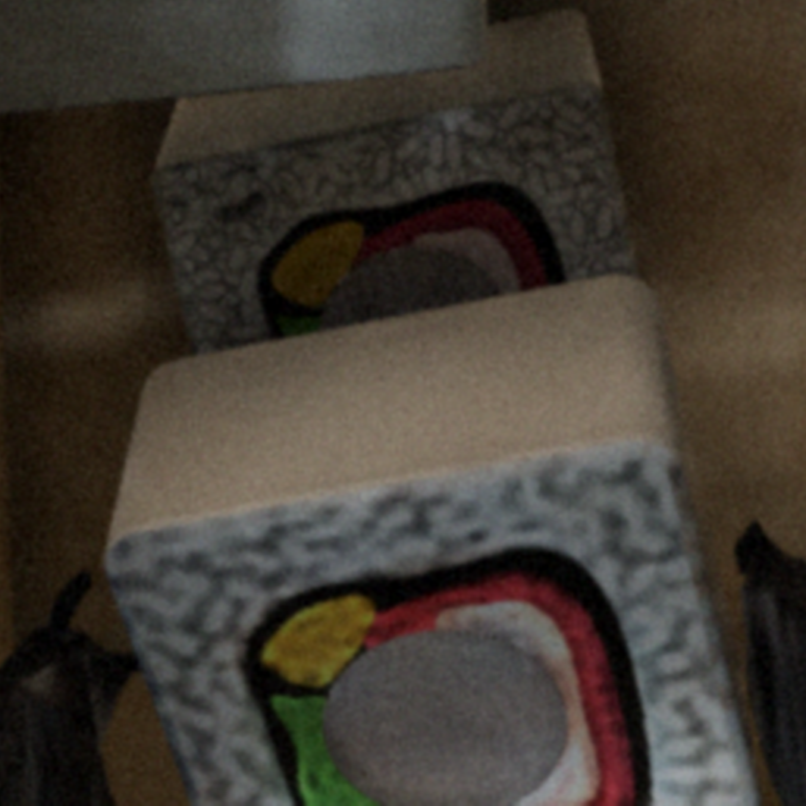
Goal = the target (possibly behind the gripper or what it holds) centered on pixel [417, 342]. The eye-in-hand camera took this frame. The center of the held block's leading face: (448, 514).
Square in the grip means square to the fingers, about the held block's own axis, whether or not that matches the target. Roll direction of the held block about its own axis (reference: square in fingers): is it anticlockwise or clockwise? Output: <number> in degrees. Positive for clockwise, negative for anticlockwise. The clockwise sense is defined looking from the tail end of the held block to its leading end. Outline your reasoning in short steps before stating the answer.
Across its leading end, its midline runs from (206, 559) to (696, 468)
Square in the fingers, that would run from (197, 524) to (700, 504)
So it's rolled about 10° anticlockwise
Answer: -10
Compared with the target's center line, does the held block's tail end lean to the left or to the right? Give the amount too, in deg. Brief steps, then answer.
Leading end at (448, 514)
20 mm back along its center line: (448, 704)
If it were straight, that would be at (451, 670)
The difference has a component of 2.5 px to the left
At about 15.22 px/mm, that's 2.5 / 15.22 = 0.2 mm
Its tail end leans asin(0.2 / 20) = 1° that way, so its leading end points to the right
Answer: 1° left
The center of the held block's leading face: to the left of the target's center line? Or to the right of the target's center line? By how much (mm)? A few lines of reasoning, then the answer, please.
Leading end at (448, 514), target at (417, 342)
Gap along the axis ≈ 16.1 mm
Pushed straight on, it lands at (446, 413)
Its miss has a component of 29.7 px to the right
Scale that way ≈ 12.35 px/mm
Offset = 29.7 / 12.35 = 2.4 mm
Answer: 2.4 mm right
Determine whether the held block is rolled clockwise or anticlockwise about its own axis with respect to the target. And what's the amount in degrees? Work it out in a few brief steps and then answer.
Across its leading end, its midline runs from (206, 559) to (696, 468)
Matched to the target, that would run from (205, 557) to (697, 470)
So it's rolled about 1° anticlockwise
Answer: 1° anticlockwise
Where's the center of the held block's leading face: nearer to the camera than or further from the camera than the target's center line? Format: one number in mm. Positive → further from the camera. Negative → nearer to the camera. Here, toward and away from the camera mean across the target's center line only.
6.5
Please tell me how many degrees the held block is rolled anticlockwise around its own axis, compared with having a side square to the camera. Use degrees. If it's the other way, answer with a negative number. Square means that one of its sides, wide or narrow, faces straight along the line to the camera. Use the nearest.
13
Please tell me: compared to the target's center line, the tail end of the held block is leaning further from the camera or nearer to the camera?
further
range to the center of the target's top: 17.1 cm
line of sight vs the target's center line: 26°
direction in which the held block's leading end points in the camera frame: [0.00, -0.47, 0.88]
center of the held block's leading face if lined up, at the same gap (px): (415, 437)
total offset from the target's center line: 6.9 mm
